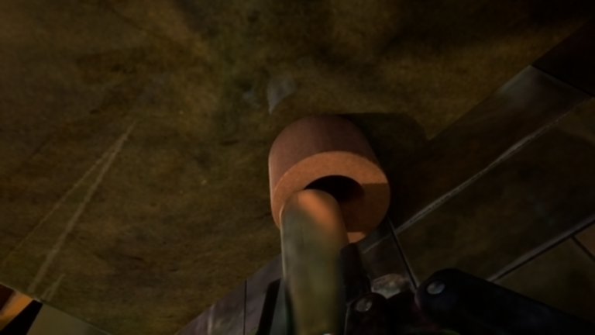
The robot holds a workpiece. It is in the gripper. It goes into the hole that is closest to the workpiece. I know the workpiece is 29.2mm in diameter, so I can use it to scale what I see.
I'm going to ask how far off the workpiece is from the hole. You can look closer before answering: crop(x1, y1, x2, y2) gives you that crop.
crop(200, 95, 440, 335)
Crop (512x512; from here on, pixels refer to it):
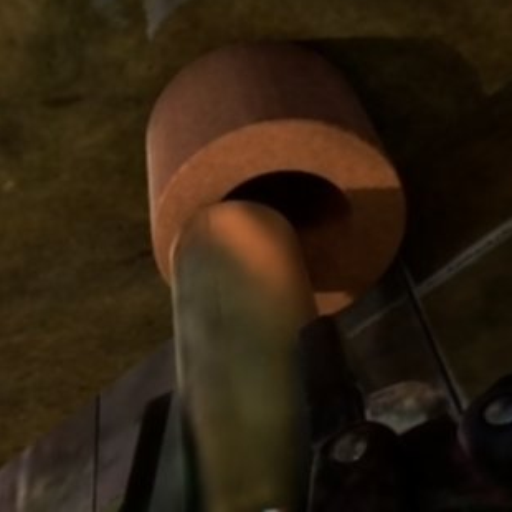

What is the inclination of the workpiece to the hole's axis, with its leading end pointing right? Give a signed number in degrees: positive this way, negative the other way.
1

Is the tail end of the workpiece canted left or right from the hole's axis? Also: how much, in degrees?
1 degree left

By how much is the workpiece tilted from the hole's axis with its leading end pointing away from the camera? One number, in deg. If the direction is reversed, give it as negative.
2

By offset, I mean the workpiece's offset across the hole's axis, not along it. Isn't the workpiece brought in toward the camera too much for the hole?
No

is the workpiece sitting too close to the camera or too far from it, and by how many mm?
too far from the camera, 1 mm
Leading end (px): (234, 252)
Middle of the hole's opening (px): (281, 233)
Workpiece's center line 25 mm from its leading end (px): (247, 327)
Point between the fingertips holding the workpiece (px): (263, 398)
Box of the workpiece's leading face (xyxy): [169, 198, 298, 302]
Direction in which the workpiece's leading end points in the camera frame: [-0.07, -0.50, 0.86]
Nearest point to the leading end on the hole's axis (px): (282, 237)
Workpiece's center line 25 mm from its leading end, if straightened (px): (249, 329)
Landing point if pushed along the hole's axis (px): (233, 248)
